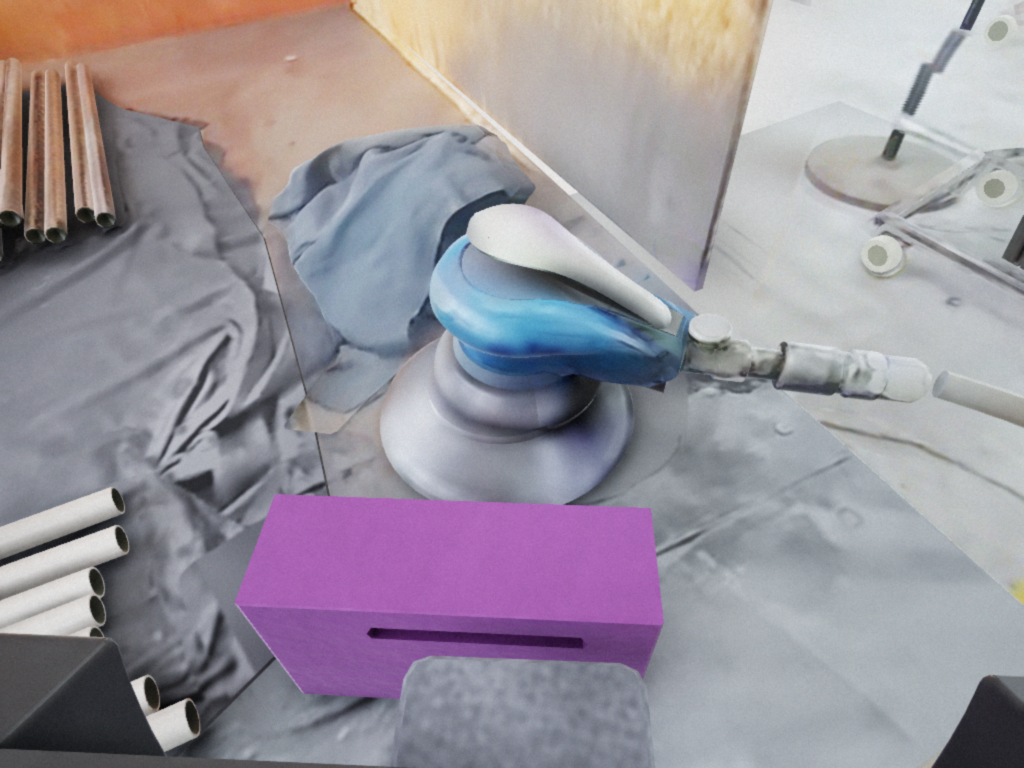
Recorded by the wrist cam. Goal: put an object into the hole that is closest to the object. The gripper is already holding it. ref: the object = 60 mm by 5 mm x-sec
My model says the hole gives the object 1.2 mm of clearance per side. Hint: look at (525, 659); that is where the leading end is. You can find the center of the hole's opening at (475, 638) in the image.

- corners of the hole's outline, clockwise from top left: (363, 627), (587, 638), (585, 648), (368, 638)
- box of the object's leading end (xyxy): [417, 652, 634, 666]
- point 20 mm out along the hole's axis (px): (468, 715)
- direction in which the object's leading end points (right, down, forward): [0.04, -0.70, 0.71]
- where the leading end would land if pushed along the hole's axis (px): (526, 619)
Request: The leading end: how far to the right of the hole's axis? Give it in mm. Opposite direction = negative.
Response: 13.4
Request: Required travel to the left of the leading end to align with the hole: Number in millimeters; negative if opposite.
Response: 13.4
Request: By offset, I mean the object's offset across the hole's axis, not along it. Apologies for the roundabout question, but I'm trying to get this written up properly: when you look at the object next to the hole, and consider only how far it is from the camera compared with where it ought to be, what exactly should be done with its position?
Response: Move it farther from the camera
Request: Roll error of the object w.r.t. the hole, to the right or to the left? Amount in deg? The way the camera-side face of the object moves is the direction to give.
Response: 0°
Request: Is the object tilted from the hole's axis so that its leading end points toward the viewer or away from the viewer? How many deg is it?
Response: 2° away
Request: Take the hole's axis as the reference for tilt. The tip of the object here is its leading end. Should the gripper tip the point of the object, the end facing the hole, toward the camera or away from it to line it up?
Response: Toward the camera
